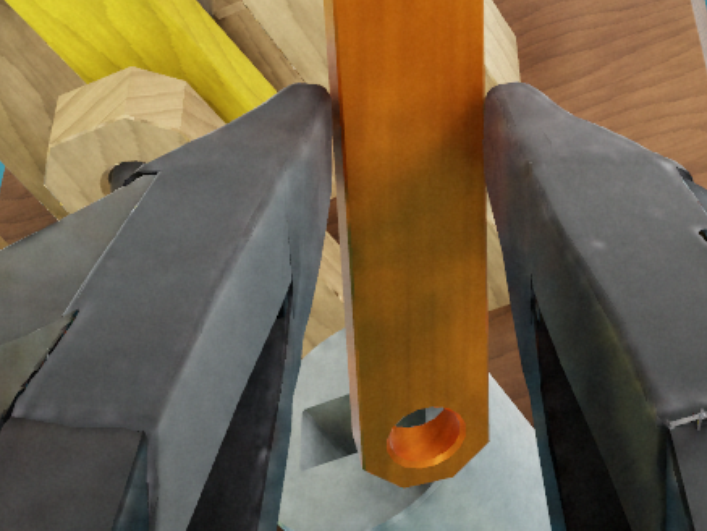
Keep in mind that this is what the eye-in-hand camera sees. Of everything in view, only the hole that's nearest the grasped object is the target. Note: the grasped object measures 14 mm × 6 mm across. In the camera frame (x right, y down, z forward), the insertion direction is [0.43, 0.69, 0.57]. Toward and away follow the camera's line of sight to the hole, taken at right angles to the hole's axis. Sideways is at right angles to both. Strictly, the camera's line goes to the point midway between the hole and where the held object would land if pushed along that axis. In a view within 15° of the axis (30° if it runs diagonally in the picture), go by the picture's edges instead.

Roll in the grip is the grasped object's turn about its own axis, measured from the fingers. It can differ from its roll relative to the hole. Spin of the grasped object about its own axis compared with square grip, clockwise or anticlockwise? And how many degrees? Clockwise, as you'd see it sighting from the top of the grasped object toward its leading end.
anticlockwise, 14 degrees
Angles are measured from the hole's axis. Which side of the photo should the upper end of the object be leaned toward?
The left.
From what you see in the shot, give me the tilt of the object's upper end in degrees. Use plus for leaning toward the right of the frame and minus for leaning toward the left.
26°
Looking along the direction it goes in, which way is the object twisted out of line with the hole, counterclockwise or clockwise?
It's twisted 15° counterclockwise out of line.
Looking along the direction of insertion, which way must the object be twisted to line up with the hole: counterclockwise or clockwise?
clockwise
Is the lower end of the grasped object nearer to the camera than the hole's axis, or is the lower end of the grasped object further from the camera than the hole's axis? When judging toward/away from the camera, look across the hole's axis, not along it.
nearer
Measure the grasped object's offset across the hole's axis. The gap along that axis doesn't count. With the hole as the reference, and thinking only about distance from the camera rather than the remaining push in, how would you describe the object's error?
Closer to the camera than the target
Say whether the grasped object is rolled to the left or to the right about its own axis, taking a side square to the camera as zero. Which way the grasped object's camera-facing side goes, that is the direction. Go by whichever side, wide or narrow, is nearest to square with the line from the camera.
right
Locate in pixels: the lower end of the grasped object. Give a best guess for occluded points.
(421, 464)
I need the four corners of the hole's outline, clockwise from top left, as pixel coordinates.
(302, 409), (424, 368), (426, 430), (299, 471)
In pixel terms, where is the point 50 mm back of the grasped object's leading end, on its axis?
(406, 89)
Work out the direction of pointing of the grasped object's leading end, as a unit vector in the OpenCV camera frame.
[0.01, 0.87, 0.49]
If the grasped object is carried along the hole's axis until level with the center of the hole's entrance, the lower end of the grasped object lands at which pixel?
(436, 480)
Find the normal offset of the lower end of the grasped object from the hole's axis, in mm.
14.7 mm
